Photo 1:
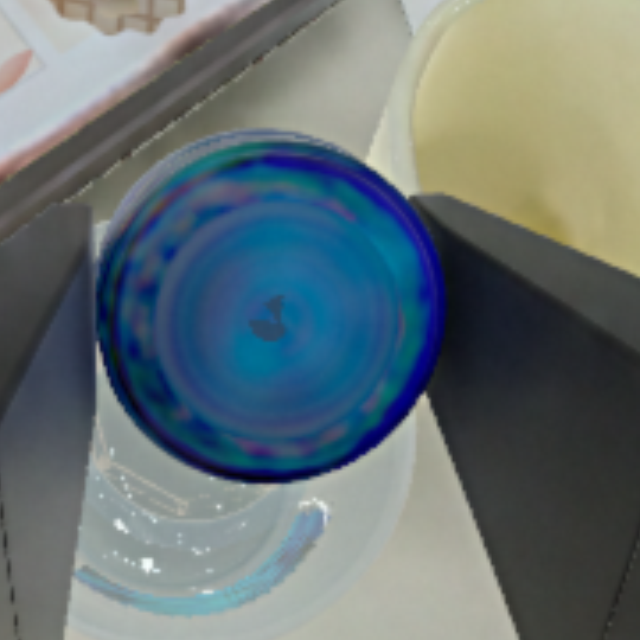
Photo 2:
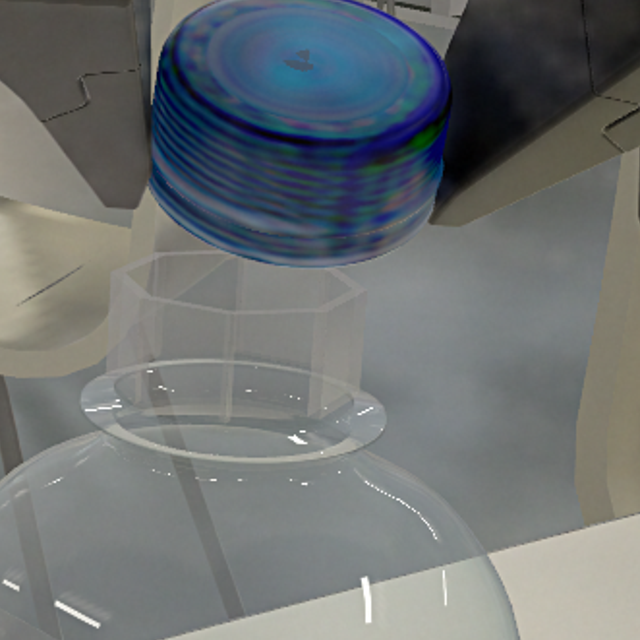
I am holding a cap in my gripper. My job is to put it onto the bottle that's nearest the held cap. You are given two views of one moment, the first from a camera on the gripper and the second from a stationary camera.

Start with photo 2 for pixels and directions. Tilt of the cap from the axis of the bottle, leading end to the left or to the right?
Left

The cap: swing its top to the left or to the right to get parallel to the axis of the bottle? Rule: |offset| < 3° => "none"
Left

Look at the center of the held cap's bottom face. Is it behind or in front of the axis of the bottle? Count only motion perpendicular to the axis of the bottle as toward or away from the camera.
Behind

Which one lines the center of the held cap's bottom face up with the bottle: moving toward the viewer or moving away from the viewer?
Toward

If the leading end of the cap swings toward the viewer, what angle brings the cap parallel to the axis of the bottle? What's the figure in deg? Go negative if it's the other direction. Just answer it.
23

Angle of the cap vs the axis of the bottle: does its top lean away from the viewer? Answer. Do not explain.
No

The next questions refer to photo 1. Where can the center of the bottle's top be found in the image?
(197, 387)

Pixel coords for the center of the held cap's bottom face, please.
(255, 288)

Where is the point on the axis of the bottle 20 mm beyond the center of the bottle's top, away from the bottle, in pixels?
(205, 360)

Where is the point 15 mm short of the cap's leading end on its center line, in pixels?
(277, 321)

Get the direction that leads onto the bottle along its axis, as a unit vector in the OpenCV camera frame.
[-0.02, 0.34, 0.94]

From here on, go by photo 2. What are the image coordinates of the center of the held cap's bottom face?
(287, 179)

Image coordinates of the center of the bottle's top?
(237, 280)

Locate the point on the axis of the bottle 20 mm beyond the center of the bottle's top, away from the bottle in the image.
(249, 99)

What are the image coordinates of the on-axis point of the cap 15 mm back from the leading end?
(306, 67)

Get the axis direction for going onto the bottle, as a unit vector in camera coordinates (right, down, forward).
[-0.03, 0.97, 0.26]

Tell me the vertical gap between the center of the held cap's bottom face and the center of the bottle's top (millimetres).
9.4 mm

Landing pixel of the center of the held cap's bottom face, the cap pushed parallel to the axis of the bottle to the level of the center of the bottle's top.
(282, 261)

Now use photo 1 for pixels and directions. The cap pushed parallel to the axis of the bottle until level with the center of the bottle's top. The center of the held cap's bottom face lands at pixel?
(247, 306)
